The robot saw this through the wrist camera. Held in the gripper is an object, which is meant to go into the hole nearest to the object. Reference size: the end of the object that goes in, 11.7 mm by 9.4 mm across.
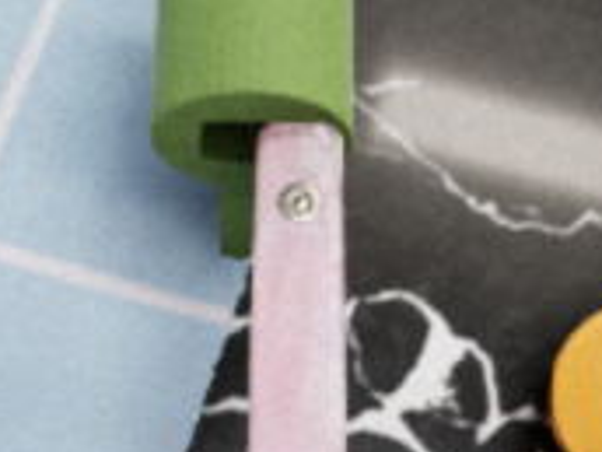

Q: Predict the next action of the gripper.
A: Roll the object 2.6 deg clockwise, as seen from its back end. Shift the object 6.4 mm left and 3.6 mm to the far side. Then slide it straight in.

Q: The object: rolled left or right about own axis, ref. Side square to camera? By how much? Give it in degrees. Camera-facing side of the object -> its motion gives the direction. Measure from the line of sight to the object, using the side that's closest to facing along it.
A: Right, 2.2 deg
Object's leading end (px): (299, 134)
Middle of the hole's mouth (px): (252, 142)
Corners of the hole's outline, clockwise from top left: (201, 119), (307, 124), (299, 164), (199, 160)
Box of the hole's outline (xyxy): [199, 119, 307, 164]
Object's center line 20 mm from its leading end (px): (298, 271)
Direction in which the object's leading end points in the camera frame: [0.00, -0.91, 0.41]
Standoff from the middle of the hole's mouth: 0.6 mm
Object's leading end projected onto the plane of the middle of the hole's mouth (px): (299, 130)
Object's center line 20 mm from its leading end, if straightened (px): (298, 271)
